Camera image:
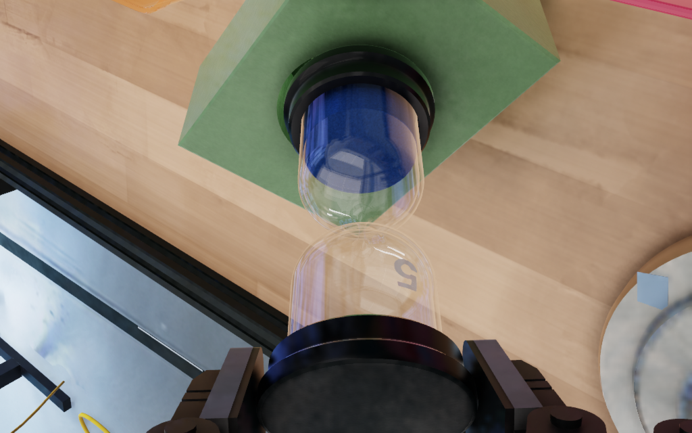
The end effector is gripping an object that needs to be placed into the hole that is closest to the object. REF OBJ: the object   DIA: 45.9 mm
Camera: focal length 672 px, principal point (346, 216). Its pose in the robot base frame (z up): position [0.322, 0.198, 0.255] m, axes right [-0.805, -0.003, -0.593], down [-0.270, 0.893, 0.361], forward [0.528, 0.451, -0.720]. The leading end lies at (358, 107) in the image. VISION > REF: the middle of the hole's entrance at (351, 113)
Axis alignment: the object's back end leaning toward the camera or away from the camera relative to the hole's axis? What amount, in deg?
0 deg
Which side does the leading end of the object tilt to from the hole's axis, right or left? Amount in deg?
1 deg left
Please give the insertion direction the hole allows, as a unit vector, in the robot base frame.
[0.54, -0.35, -0.76]
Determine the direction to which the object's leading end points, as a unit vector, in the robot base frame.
[0.56, -0.36, -0.75]
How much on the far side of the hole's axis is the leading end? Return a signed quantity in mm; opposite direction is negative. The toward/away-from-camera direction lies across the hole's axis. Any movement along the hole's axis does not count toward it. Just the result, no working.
-7
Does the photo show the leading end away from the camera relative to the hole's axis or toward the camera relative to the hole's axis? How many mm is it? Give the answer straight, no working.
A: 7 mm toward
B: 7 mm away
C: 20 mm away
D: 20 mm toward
A
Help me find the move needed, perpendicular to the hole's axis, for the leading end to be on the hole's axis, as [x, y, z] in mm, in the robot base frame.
[3.2, 6.2, -0.5]
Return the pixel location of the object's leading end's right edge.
(433, 107)
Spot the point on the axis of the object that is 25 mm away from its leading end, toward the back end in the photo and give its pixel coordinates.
(360, 163)
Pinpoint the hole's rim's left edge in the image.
(276, 113)
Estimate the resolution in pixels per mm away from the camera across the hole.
2.5
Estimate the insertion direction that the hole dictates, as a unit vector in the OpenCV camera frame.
[0.02, -0.73, 0.68]
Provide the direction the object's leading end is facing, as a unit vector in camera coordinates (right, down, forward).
[0.00, -0.74, 0.67]
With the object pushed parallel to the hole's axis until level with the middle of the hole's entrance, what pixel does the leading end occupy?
(359, 97)
